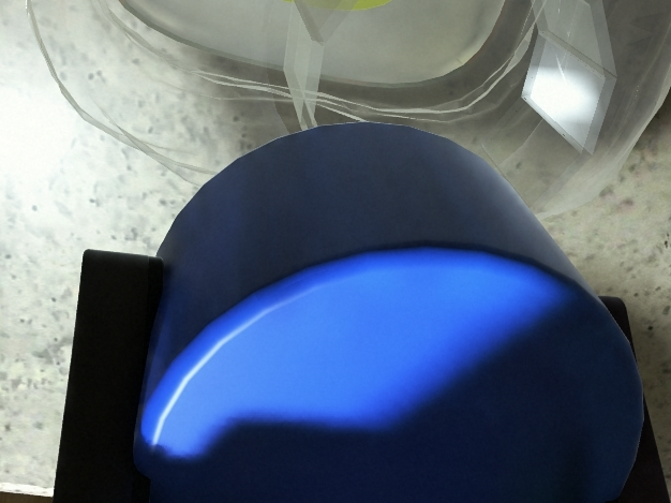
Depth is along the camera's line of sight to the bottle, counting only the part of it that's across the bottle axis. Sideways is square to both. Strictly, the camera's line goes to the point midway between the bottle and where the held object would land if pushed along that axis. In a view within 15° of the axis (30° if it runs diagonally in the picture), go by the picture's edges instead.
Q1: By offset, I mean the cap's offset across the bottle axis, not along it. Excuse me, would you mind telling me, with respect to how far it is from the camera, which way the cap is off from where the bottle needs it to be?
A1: Too far from the camera
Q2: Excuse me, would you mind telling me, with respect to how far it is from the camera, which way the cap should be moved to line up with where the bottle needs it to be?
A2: Nearer the camera
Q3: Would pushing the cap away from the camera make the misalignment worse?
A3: Yes
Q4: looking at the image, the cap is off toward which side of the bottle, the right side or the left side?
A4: the left side
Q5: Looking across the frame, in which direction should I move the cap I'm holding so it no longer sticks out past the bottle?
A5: To the right.
